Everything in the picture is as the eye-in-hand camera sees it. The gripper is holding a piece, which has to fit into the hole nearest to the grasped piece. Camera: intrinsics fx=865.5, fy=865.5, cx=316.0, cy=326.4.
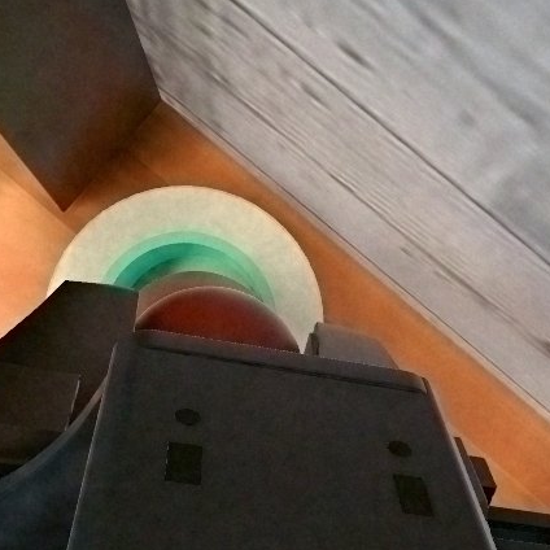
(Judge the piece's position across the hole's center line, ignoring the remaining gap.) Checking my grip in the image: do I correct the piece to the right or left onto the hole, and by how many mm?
Left, 4.7 mm
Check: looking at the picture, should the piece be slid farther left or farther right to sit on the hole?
Farther left
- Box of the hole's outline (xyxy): [102, 242, 265, 404]
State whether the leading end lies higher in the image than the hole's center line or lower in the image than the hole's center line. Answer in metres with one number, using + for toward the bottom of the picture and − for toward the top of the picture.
0.0090
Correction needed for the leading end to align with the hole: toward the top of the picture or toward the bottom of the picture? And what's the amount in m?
0.0090 m up
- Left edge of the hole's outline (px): (102, 322)
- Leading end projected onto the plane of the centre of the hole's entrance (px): (202, 358)
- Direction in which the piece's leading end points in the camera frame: [-0.18, -0.04, 0.98]
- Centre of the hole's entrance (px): (184, 323)
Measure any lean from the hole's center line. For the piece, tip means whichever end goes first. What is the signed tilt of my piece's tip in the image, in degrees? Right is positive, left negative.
-7°
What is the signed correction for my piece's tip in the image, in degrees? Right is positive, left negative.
7°
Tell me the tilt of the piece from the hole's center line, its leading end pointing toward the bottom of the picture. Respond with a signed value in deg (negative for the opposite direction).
-6
